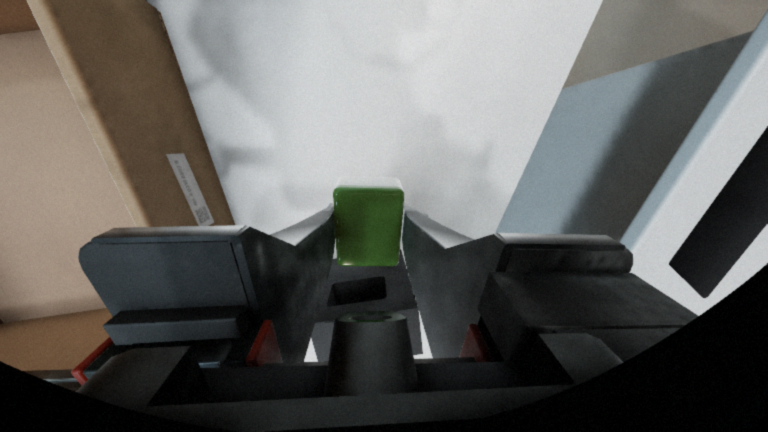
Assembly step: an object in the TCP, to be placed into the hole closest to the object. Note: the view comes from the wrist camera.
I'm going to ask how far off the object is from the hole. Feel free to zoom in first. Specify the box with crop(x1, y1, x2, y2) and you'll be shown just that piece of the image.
crop(260, 160, 440, 340)
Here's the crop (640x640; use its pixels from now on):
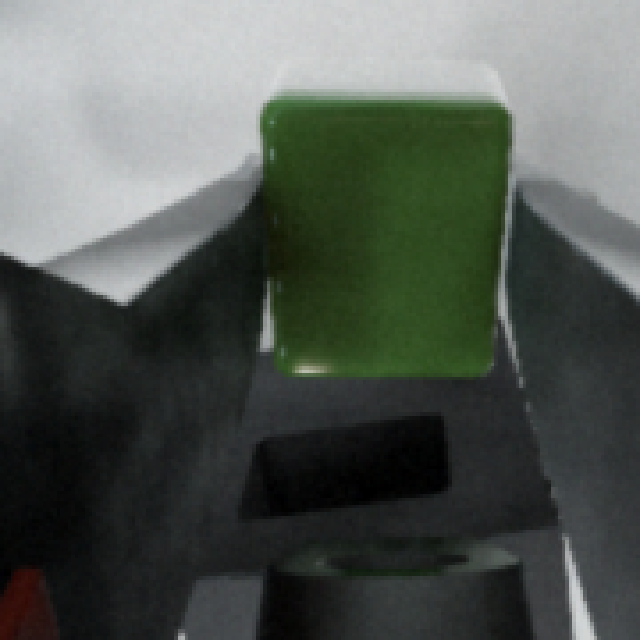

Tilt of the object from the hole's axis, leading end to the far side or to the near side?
far side

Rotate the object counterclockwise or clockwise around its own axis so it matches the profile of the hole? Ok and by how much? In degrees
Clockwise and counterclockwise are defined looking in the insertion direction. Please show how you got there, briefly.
Across its leading end, its midline runs from (284, 341) to (483, 342)
Matched to the hole, that would run from (284, 341) to (483, 341)
So it's rolled about 1° clockwise
So: counterclockwise, 1°

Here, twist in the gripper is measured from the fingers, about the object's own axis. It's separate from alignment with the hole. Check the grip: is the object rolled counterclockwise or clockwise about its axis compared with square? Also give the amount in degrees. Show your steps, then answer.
Across its leading end, its midline runs from (284, 341) to (483, 342)
Square in the fingers, that would run from (284, 341) to (483, 341)
So it's rolled about 1° clockwise
So: clockwise, 1°

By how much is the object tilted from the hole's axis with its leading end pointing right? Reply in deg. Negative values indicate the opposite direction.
-8

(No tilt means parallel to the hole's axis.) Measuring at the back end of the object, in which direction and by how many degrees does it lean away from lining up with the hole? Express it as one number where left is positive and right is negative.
-8°

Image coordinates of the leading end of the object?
(384, 341)

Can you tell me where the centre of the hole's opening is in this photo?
(347, 463)

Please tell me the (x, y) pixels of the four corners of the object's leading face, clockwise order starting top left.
(291, 304), (477, 305), (490, 384), (275, 383)

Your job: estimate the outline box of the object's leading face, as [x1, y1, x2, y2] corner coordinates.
[275, 304, 490, 384]

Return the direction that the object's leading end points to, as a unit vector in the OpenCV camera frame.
[-0.04, 0.90, 0.43]

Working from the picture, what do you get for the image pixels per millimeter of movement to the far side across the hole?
3.5

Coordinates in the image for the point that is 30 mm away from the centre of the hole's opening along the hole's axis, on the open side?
(316, 302)

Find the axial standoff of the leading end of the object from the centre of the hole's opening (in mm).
21.6 mm

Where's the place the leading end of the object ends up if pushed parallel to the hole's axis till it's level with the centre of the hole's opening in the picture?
(403, 455)

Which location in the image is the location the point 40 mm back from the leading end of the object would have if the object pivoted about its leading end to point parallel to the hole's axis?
(343, 98)

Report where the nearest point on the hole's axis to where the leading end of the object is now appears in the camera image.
(325, 349)

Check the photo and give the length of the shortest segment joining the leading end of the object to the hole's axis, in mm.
9.6 mm

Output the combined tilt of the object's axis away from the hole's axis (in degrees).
13°
